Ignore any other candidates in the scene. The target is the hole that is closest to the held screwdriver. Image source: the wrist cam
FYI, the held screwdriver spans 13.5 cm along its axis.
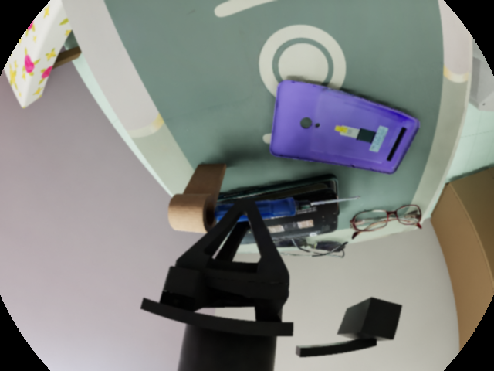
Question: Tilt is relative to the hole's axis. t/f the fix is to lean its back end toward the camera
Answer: true
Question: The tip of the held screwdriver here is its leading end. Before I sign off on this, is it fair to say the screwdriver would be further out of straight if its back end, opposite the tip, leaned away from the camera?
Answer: Yes
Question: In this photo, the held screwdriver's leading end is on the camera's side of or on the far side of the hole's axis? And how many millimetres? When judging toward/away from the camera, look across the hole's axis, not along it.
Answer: Unclear from this view: probably between 4 mm to the camera's side and 7 mm to the far side. I'd look again from closer, or from another side.
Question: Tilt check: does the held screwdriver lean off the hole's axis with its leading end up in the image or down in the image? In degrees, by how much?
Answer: down, 7 degrees
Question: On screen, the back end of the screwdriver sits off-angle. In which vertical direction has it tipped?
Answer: Up
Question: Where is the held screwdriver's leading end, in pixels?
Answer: (215, 214)
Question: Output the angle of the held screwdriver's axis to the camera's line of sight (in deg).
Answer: 75 degrees
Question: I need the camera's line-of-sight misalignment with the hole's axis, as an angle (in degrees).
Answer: 69 degrees
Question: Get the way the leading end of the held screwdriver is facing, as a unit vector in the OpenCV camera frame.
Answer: [-0.99, 0.11, 0.07]
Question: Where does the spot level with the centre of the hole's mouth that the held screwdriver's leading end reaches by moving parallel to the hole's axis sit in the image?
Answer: (212, 213)
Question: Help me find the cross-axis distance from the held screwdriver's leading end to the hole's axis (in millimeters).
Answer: 5 mm
